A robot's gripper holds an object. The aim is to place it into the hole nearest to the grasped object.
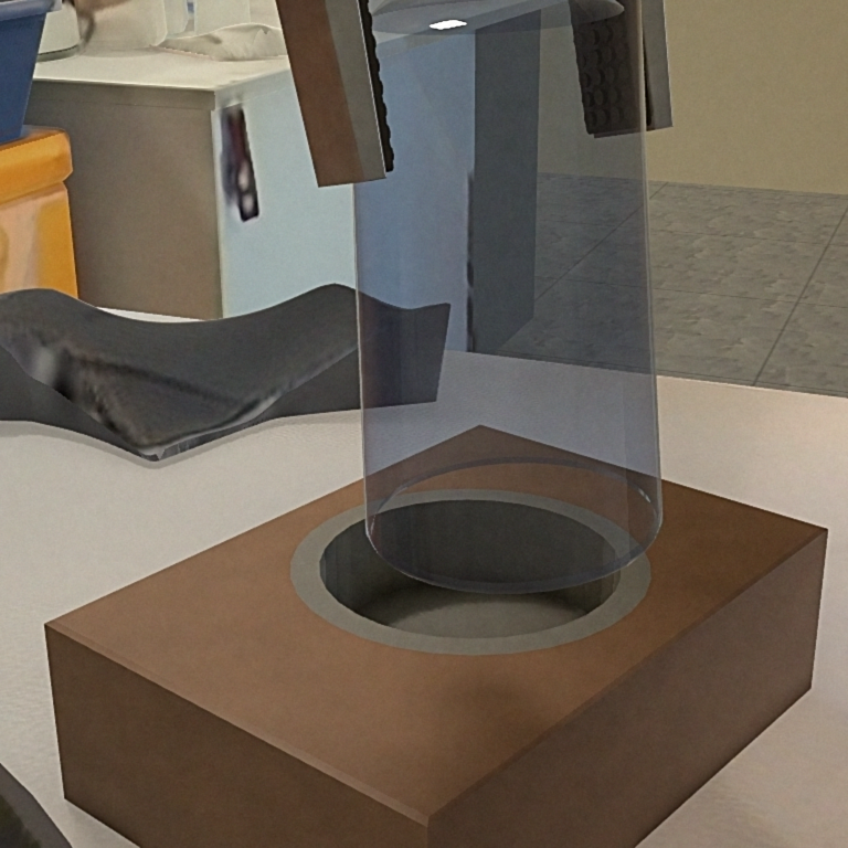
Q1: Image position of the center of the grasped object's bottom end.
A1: (513, 522)
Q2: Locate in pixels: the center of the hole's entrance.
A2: (469, 562)
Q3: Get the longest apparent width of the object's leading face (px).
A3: 294
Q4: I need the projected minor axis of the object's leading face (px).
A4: 133
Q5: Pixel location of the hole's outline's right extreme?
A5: (621, 565)
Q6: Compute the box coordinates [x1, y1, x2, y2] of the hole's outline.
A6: [319, 499, 621, 638]
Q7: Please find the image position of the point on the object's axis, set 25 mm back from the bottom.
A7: (508, 414)
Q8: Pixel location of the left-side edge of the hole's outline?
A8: (319, 559)
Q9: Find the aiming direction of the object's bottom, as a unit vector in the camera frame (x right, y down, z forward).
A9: [0.06, 0.92, 0.39]
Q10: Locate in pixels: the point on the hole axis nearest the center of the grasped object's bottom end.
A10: (470, 530)
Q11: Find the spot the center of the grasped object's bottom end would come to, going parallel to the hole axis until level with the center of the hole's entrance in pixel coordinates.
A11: (512, 554)
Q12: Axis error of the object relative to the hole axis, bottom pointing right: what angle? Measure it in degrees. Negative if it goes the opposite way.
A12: +3
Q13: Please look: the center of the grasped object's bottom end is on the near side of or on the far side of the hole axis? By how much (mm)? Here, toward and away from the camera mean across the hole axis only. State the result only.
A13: 4.3 mm to the far side
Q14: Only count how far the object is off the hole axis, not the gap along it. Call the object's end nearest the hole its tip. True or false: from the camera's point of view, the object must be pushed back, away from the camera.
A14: False
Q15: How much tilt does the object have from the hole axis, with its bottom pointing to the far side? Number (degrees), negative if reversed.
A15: +1
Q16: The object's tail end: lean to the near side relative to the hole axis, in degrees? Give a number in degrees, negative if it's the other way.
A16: +1
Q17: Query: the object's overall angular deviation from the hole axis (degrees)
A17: 3
